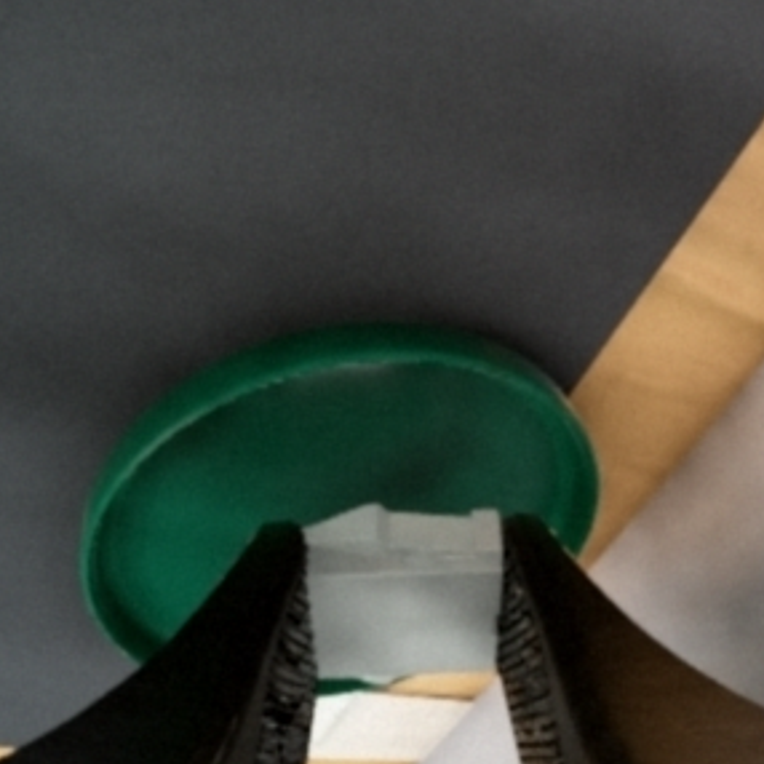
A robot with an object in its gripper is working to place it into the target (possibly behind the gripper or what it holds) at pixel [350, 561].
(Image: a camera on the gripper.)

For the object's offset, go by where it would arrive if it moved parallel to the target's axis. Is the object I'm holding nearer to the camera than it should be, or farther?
It's nearer than it should be.
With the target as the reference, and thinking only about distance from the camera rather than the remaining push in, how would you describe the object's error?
Closer to the camera than the target
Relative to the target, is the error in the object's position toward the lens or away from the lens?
Toward the lens
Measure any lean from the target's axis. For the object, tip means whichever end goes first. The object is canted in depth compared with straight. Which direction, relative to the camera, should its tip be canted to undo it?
Toward the camera
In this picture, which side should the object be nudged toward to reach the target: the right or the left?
It should be nudged toward the left.
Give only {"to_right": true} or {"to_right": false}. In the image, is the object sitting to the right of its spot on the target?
{"to_right": true}
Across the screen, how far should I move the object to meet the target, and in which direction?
7 mm to the left
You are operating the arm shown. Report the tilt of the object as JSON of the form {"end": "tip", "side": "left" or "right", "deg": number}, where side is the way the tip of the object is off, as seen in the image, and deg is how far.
{"end": "tip", "side": "right", "deg": 11}
